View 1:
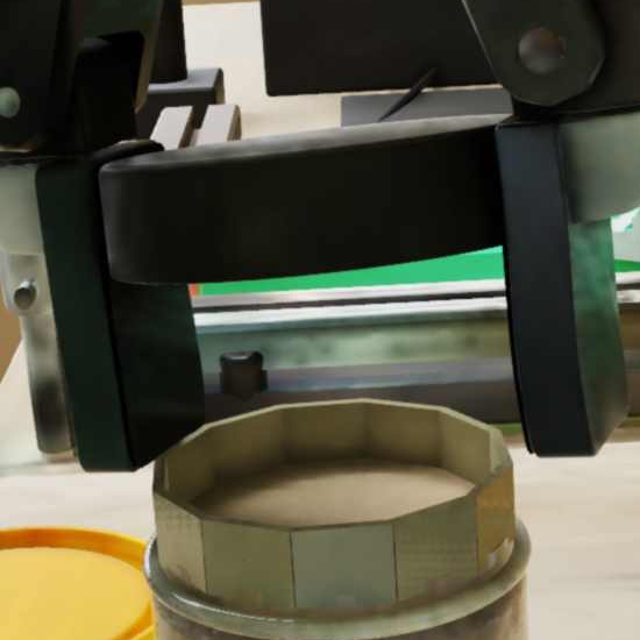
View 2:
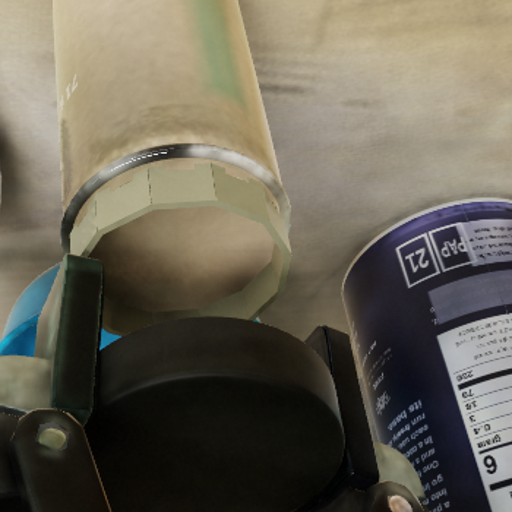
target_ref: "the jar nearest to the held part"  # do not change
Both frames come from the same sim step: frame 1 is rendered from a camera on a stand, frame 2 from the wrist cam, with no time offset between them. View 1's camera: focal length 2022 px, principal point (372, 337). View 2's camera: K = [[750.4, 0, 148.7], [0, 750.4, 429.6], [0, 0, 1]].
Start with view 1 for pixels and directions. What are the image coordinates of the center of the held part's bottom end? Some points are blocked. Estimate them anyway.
(329, 253)
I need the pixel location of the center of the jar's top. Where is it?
(330, 459)
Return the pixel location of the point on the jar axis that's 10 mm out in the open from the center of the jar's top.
(325, 381)
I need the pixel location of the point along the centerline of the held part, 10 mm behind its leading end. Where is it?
(318, 166)
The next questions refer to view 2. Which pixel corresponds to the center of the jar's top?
(181, 281)
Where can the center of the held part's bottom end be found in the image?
(200, 410)
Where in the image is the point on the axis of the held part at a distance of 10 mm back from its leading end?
(203, 453)
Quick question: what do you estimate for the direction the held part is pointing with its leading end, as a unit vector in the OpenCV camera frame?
[-0.01, -0.79, 0.62]
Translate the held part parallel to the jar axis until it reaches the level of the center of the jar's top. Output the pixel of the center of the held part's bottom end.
(186, 296)
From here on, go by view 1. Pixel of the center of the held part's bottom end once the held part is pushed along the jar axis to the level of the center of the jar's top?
(342, 473)
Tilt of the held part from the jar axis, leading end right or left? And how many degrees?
Right, 3.7°
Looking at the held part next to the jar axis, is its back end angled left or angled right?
Left
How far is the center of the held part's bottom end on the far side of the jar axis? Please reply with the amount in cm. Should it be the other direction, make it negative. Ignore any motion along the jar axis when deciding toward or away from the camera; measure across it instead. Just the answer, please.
-0.49
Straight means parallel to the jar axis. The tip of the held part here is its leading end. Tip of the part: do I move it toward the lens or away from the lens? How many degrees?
Away from the lens, 9.6°
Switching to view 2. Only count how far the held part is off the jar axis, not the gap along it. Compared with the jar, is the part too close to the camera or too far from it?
Too far
